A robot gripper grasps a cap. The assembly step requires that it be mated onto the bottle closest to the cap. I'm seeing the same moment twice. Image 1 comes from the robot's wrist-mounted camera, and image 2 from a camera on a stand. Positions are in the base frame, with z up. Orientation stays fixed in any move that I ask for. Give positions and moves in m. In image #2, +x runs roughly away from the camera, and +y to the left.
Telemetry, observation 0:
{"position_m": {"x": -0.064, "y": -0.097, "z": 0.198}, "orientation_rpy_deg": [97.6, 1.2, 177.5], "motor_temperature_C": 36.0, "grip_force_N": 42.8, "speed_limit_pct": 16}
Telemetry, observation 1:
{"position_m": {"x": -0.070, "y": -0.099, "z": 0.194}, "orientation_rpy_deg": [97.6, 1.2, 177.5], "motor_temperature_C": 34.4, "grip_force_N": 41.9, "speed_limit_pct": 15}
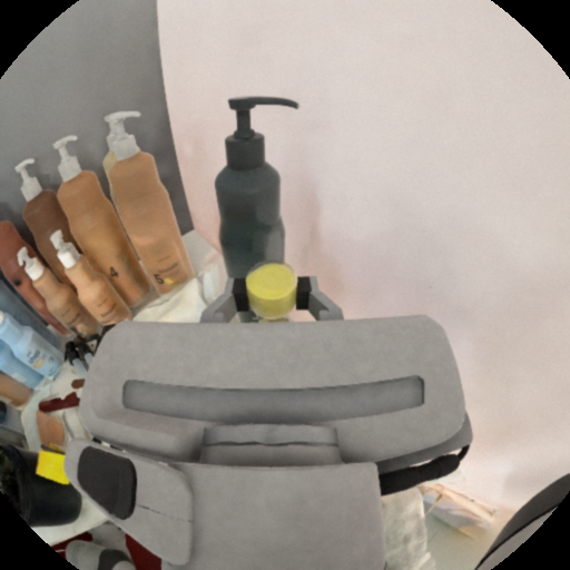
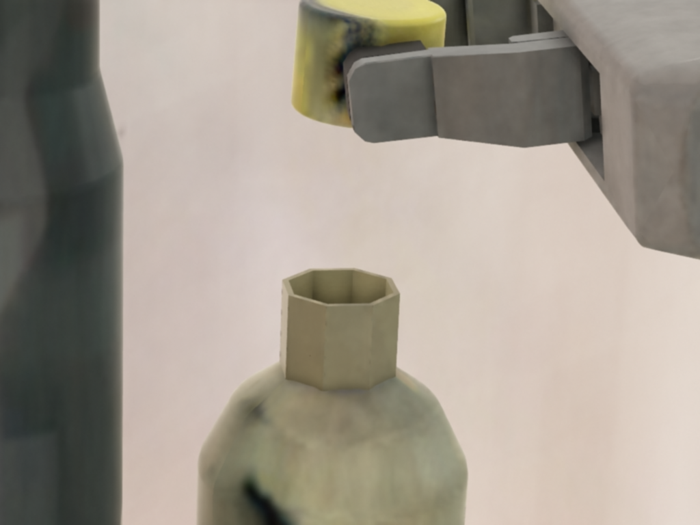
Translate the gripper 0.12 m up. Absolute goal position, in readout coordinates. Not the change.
{"x": -0.070, "y": -0.099, "z": 0.314}

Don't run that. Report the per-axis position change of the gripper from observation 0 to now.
{"x": -0.006, "y": -0.002, "z": -0.004}
